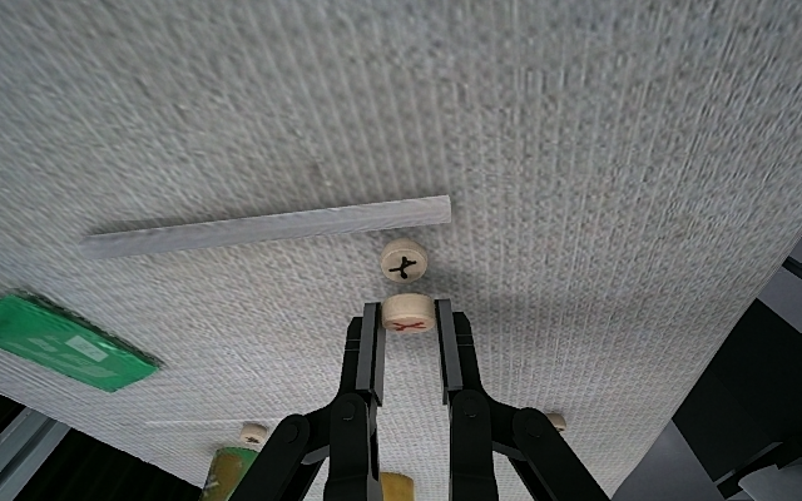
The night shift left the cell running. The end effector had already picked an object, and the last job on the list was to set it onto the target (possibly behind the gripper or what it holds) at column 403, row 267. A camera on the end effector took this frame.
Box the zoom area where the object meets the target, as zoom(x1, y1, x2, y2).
zoom(330, 230, 460, 360)
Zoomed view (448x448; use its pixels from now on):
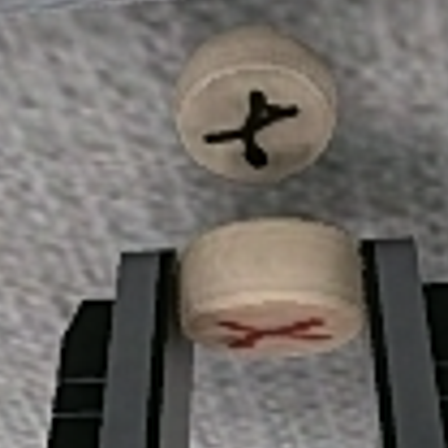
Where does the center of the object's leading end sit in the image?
[270, 250]
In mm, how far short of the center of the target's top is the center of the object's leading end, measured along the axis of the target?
23.9 mm
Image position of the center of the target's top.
[255, 129]
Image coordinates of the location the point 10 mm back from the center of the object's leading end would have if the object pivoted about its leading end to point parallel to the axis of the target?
[271, 310]
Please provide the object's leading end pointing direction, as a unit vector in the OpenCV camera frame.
[-0.02, -0.85, 0.53]
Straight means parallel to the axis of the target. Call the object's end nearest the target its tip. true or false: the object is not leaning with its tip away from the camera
true
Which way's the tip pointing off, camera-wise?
Toward the camera.
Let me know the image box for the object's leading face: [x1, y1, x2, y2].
[181, 213, 359, 282]
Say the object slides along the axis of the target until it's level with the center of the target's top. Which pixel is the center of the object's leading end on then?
[269, 130]
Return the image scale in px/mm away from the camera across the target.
5.0
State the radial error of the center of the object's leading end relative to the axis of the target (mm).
2.1 mm
